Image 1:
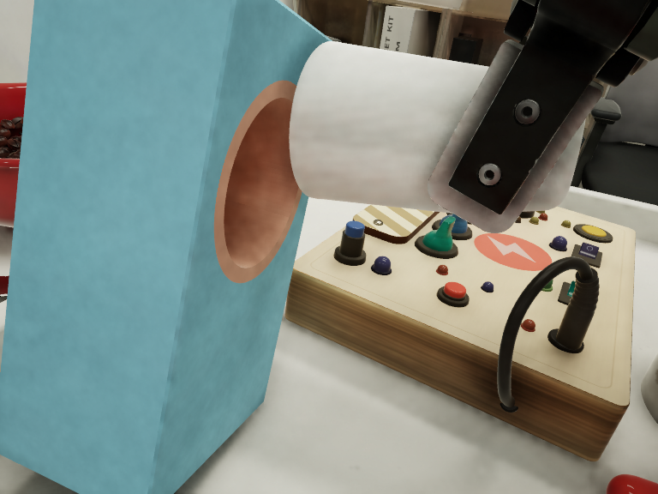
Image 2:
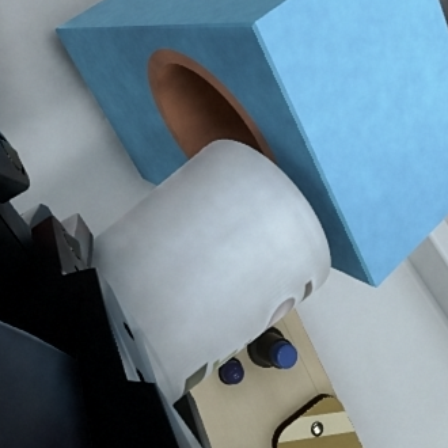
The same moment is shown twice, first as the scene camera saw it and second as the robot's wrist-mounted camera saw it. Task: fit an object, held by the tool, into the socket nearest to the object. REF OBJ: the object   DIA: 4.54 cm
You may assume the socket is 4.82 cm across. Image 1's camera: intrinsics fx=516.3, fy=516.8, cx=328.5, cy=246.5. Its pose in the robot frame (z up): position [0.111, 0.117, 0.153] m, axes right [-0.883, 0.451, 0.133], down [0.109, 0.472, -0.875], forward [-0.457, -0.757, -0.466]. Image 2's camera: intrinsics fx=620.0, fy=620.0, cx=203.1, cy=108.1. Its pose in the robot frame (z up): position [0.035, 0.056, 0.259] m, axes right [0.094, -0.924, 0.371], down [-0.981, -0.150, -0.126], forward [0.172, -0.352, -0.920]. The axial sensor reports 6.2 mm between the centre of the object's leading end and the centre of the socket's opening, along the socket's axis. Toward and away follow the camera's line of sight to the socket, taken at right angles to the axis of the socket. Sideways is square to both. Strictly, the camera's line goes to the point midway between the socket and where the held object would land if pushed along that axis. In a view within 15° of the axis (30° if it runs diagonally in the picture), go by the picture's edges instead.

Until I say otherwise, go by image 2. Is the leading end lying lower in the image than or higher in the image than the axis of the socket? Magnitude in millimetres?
Lower, 24.6 mm

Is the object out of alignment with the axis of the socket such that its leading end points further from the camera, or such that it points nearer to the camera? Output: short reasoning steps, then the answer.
If it were straight, the object would be seen about 70° from end-on
It's seen about 63° from end-on
Its back end leans 70 - 63 = 7° nearer to the camera, so its leading end points further from the camera
So: Further

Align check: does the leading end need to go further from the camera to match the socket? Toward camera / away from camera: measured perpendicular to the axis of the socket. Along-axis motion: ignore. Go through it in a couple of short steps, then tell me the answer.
Image 2: leading end at [261, 214], socket at [211, 136]
Image 1: leading end at [324, 122], socket at [269, 185]
Let g be the gap along the axis, d the offset away from image 2's camera, and s the offset downward in image 2
s ≈ 24.6 mm
In image 2 it looks 1.8 mm out along the axis: 0.93 g + 0.36 d - 0.03 s = 1.8
In image 1 it looks -22.4 mm across the axis (down is positive): 0.79 d - 0.61 s = -22.4
Solving: g = 6.4 mm, d = -9.4 mm
So: Yes

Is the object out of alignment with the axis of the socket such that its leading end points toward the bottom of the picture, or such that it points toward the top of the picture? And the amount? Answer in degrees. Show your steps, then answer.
Leading end at [261, 214]
30 mm back along its center line: [173, 285]
If it were straight, that would be at [172, 291]
The difference has a component of 4.7 px toward the top of the picture
At about 4.28 px/mm, that's 4.7 / 4.28 = 1.1 mm
Its back end leans asin(1.1 / 30) = 2° that way, so its leading end points toward the bottom of the picture
So: Down, 2°
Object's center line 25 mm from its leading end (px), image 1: [404, 133]
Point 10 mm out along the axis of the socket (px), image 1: [301, 194]
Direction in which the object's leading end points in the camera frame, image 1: [-0.91, -0.21, 0.35]
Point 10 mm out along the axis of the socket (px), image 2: [184, 157]
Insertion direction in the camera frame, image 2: [0.75, -0.55, 0.38]
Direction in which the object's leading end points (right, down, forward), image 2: [0.74, -0.48, 0.48]
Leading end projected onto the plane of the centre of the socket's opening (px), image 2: [278, 200]
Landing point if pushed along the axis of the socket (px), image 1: [305, 118]

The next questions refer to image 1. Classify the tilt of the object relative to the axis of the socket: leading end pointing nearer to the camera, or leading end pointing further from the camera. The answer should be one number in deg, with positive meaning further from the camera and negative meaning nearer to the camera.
5

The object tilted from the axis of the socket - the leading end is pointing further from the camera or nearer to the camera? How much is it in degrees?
Further, 5°
